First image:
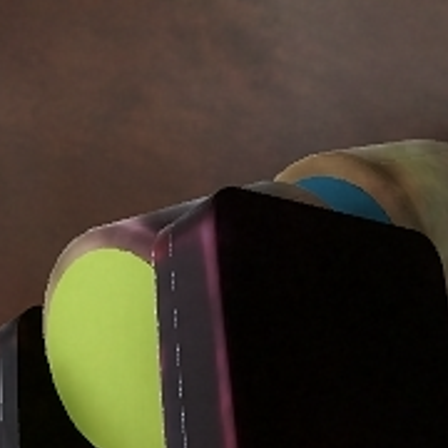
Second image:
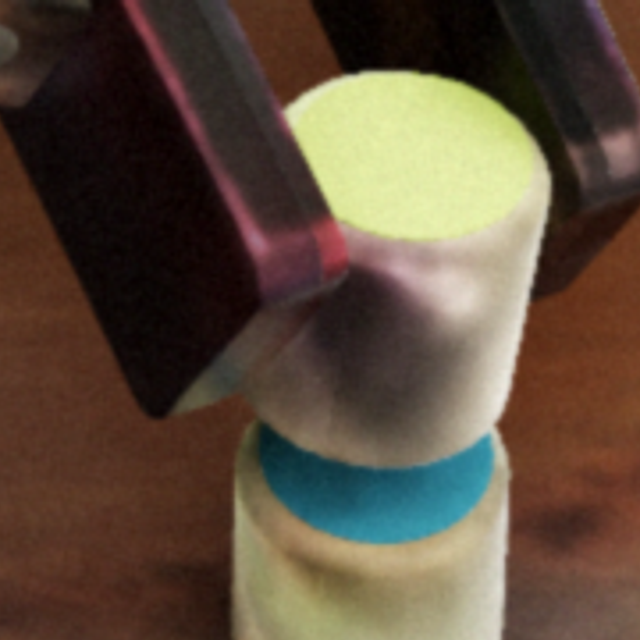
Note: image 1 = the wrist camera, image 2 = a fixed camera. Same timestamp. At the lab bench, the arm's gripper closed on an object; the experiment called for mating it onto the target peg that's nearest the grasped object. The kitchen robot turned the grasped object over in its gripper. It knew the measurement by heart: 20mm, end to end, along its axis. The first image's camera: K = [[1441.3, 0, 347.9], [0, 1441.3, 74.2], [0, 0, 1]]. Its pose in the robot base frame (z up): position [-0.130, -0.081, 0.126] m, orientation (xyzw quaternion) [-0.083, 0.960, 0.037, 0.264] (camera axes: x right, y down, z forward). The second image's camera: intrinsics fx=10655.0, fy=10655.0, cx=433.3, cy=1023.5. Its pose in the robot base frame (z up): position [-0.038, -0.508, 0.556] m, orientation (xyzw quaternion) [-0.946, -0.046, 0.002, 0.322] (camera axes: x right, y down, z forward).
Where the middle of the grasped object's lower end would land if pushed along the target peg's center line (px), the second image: (365,442)
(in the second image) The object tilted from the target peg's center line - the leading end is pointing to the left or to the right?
Left
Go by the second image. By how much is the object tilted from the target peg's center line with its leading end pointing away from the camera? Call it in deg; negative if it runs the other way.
-7
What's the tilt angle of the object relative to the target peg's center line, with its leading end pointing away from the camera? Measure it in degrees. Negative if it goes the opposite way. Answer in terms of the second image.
-7
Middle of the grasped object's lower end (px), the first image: (292,287)
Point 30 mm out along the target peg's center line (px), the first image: (102,316)
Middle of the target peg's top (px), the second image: (372,461)
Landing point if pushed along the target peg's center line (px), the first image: (333,276)
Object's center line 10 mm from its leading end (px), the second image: (390,265)
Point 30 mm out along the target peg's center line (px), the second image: (382,156)
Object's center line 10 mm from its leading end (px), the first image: (208,319)
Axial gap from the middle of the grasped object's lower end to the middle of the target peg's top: 0.0066 m
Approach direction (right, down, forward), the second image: [-0.03, 0.61, 0.79]
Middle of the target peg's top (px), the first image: (330,256)
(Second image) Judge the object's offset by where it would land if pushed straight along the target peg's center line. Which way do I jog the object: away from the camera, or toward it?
toward
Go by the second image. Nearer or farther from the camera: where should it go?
nearer
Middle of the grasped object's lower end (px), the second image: (367,377)
